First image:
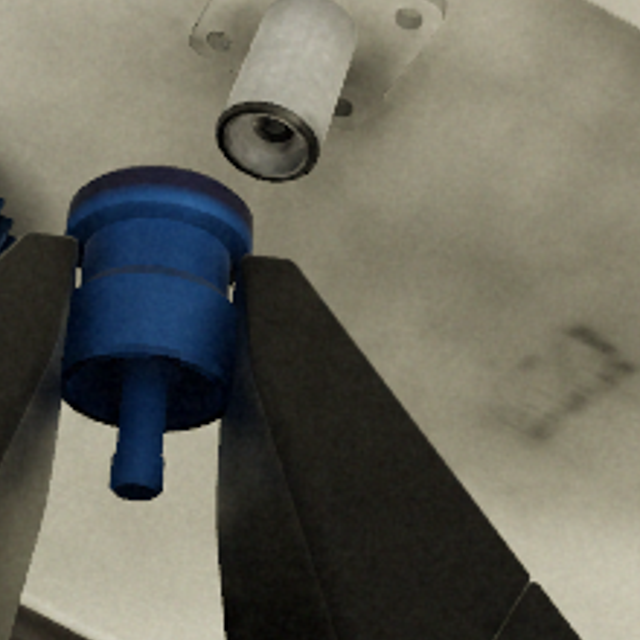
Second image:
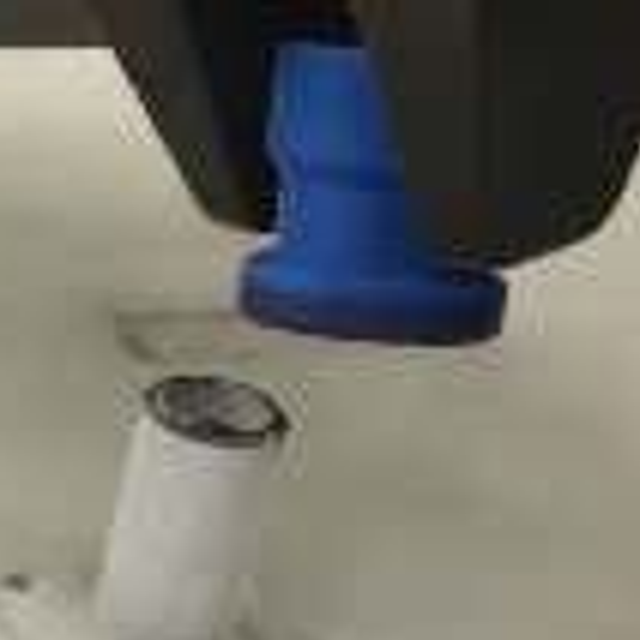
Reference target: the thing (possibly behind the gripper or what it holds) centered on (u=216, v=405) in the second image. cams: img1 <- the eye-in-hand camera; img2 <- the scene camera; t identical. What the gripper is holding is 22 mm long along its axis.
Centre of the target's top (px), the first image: (265, 146)
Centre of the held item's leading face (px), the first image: (161, 216)
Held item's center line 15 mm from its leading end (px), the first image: (144, 394)
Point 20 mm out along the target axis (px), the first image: (188, 345)
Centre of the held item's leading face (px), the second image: (366, 326)
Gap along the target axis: 7 mm
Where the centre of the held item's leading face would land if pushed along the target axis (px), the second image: (335, 439)
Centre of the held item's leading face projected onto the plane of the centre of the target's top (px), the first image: (188, 155)

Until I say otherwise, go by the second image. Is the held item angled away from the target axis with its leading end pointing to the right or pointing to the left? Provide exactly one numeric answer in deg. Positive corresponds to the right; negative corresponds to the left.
7

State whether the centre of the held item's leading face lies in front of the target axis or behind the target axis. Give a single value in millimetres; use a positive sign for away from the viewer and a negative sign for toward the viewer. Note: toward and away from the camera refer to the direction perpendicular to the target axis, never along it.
-1

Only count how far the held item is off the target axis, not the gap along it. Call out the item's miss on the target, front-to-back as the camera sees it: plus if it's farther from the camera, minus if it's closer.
-1 mm

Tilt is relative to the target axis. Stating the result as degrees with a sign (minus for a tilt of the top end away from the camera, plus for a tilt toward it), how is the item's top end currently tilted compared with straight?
-14°

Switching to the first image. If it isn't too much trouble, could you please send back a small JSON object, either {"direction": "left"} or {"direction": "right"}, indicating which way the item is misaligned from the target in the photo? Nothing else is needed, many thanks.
{"direction": "left"}

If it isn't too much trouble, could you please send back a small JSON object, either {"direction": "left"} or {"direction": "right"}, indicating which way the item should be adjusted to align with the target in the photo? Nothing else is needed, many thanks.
{"direction": "right"}
